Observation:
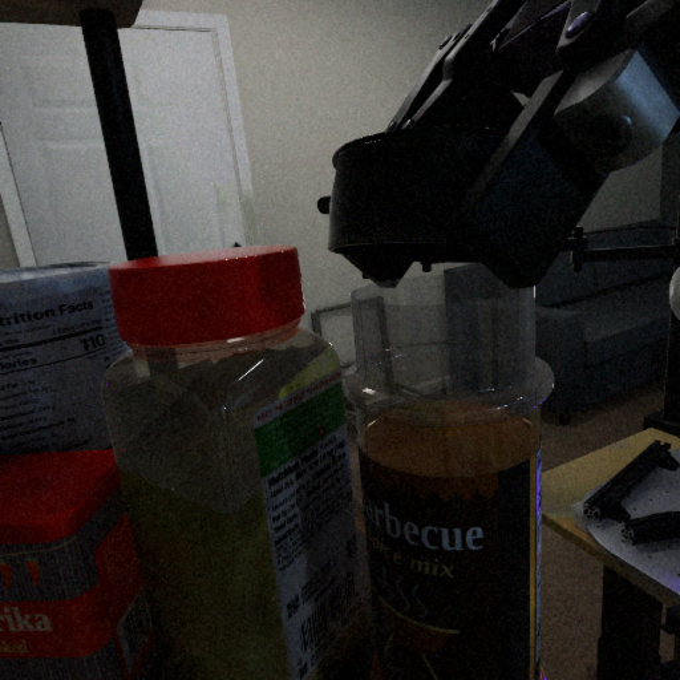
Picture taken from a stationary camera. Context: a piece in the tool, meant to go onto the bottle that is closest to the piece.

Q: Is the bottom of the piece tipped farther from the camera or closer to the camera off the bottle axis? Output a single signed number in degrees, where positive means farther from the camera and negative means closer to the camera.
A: -11

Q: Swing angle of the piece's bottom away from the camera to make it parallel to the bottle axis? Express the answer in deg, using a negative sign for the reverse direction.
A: +11

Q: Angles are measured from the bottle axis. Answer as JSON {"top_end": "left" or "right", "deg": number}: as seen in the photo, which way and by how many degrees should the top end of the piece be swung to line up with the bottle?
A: {"top_end": "left", "deg": 6}
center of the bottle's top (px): (443, 364)
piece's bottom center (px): (436, 254)
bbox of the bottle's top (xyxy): [345, 339, 547, 401]
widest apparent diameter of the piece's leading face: 227 px
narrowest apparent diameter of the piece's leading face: 20 px
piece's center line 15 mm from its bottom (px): (440, 193)
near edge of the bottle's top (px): (445, 402)
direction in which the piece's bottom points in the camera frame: [-0.04, 1.00, 0.09]
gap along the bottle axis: 29.0 mm
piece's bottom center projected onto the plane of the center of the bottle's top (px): (441, 364)
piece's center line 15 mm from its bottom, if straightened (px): (434, 192)
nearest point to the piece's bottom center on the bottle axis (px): (438, 254)
